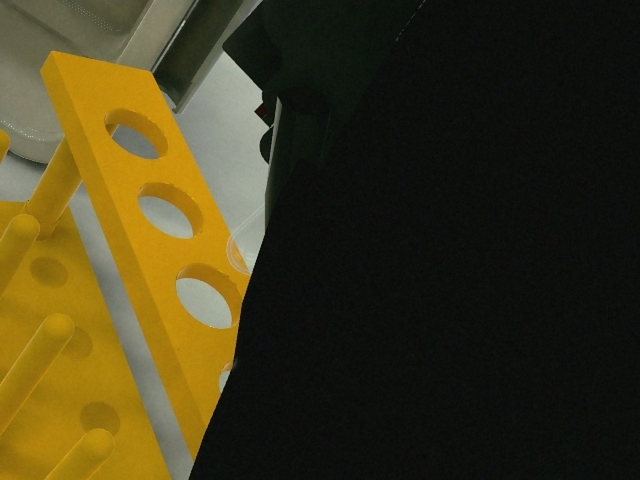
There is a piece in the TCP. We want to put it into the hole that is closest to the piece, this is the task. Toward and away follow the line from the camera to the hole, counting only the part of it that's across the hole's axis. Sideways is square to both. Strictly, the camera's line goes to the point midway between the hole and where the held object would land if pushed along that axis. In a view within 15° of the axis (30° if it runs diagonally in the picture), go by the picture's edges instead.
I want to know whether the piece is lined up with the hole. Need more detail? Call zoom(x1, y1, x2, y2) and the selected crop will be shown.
zoom(150, 230, 280, 360)
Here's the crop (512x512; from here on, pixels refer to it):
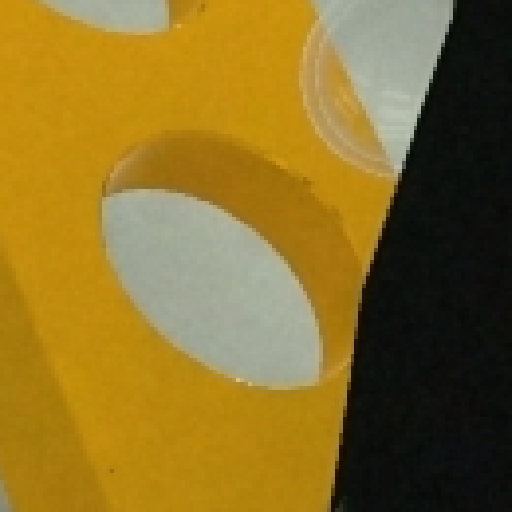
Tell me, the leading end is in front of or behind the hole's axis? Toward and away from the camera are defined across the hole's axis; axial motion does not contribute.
Behind
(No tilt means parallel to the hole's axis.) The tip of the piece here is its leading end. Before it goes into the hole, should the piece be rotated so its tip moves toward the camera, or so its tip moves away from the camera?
It should be rotated so its tip moves away from the camera.
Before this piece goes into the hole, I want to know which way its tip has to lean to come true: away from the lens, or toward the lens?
Away from the lens
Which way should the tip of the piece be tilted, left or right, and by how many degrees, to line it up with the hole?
Right, 6 degrees
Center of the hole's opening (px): [241, 255]
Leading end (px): [334, 139]
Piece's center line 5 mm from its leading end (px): [381, 96]
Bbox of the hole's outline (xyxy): [104, 133, 371, 384]
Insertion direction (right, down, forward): [-0.59, 0.61, 0.54]
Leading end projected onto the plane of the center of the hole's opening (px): [266, 216]
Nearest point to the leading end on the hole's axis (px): [310, 178]
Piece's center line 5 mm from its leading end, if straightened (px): [370, 98]
